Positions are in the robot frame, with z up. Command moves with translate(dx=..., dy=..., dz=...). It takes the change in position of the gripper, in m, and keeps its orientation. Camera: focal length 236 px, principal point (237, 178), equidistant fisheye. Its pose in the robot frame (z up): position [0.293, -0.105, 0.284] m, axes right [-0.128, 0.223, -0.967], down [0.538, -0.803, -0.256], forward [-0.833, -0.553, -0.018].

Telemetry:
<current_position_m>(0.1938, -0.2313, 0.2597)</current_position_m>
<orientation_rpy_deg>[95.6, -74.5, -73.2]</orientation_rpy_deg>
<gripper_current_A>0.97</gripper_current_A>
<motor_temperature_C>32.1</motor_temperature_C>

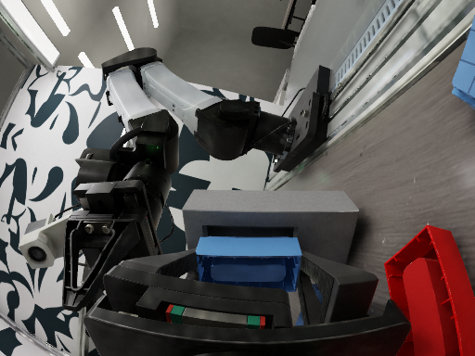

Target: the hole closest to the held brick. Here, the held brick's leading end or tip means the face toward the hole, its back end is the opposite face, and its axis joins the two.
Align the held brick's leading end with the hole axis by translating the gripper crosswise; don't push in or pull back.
translate(dx=-0.0005, dy=0.0023, dz=0.0001)
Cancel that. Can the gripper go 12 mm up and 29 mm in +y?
translate(dx=0.0000, dy=0.0290, dz=0.0120)
